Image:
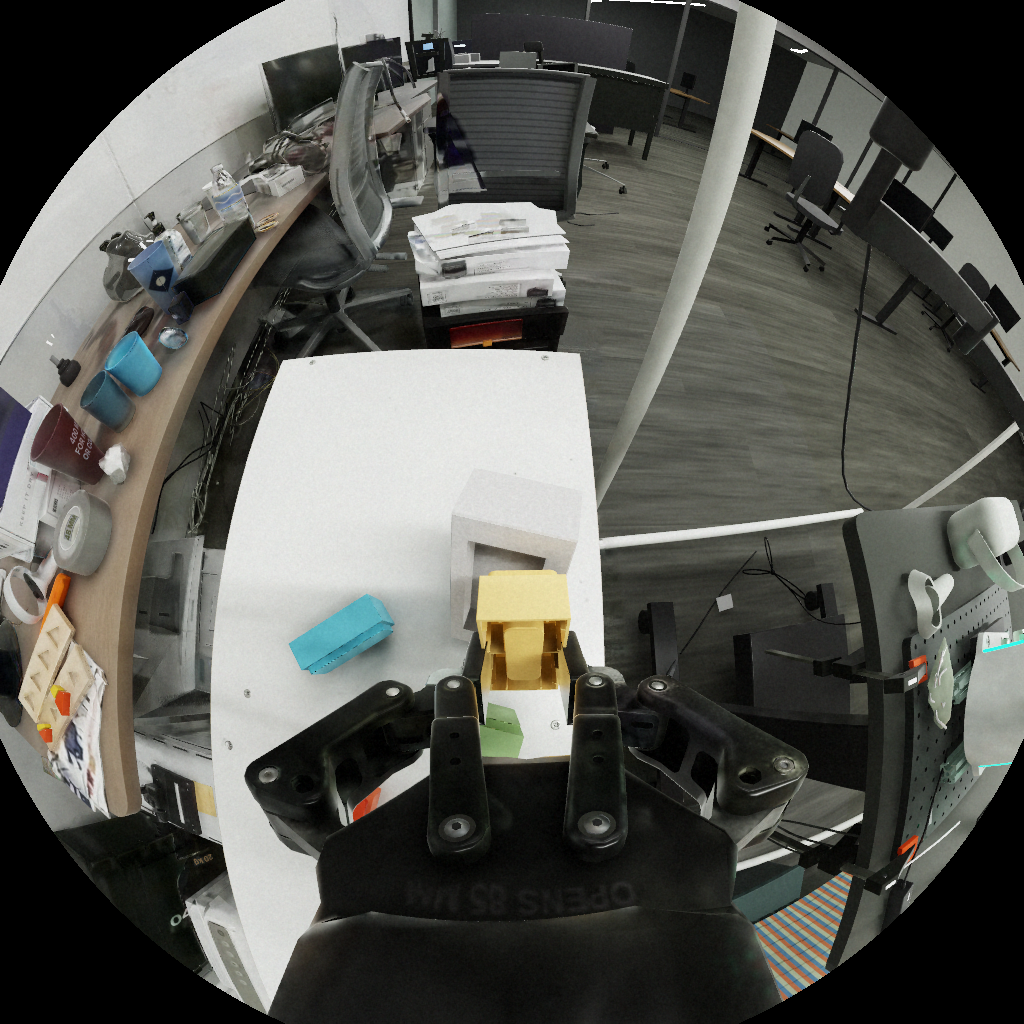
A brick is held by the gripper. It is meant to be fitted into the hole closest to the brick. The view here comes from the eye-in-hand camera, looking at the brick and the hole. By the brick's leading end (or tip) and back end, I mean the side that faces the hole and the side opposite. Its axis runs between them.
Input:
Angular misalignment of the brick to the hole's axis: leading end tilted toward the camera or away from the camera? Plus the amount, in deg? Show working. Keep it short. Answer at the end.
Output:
Leading end at (522, 612)
20 mm back along its center line: (523, 653)
If it were straight, that would be at (514, 651)
The difference has a component of 0.6 px away from the camera
At about 1.24 px/mm, that's 0.6 / 1.24 = 0.5 mm
Its back end leans asin(0.5 / 20) = 1° that way, so its leading end points toward the camera
Answer: Toward, 1°
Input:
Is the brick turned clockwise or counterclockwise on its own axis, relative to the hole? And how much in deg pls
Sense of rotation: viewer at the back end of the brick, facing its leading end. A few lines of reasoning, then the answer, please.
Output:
Across its leading end, its midline runs from (492, 612) to (553, 611)
Matched to the hole, that would run from (492, 610) to (553, 614)
So it's rolled about 8° counterclockwise
Answer: Counterclockwise, 8°
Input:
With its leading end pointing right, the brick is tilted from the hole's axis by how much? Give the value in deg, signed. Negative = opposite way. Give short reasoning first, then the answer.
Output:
Leading end at (522, 612)
20 mm back along its center line: (523, 653)
If it were straight, that would be at (514, 651)
The difference has a component of 9.8 px right
At about 2.49 px/mm, that's 9.8 / 2.49 = 3.9 mm
Its back end leans asin(3.9 / 20) = 11° that way, so its leading end points left
Answer: -11
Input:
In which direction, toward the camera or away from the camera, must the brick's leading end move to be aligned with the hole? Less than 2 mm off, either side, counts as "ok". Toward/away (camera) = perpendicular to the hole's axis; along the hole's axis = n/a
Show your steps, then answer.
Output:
Leading end at (522, 612), hole at (499, 599)
Gap along the axis ≈ 6.2 mm
Pushed straight in, it lands at (525, 601)
Its miss has a component of 3.9 px toward the camera
Scale that way ≈ 1.36 px/mm
Offset = 3.9 / 1.36 = 2.9 mm
Answer: Away
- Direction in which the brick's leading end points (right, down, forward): [0.00, -0.66, 0.75]
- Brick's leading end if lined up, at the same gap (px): (496, 609)
